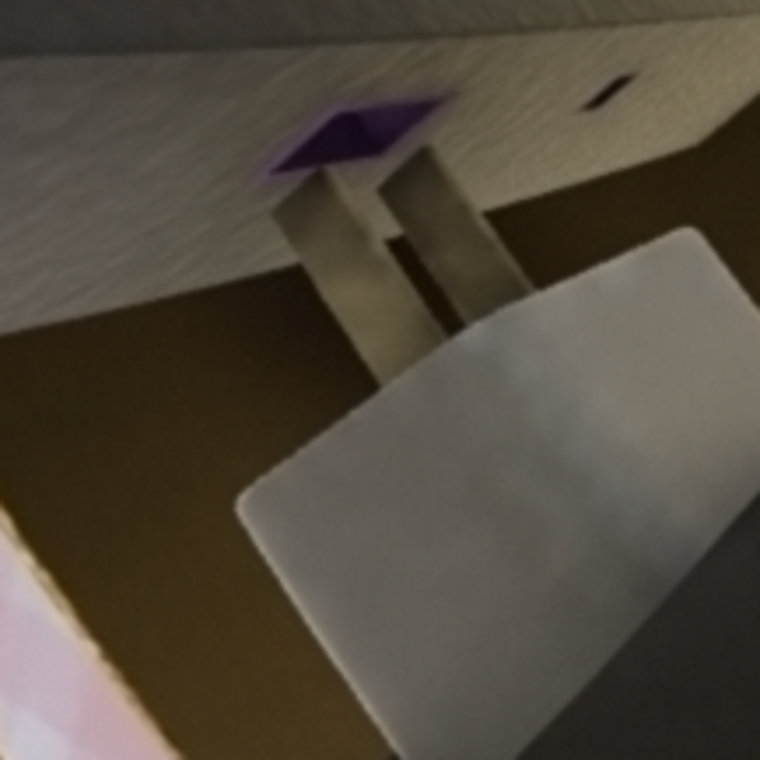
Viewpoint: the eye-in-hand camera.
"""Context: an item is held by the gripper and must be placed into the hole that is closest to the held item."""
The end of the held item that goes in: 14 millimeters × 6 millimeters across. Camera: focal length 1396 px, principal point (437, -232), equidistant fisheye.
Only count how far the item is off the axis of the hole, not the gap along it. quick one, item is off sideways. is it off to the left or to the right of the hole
to the left

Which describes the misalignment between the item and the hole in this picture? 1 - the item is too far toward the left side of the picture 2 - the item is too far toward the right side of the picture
1

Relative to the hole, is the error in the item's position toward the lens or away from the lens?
Toward the lens
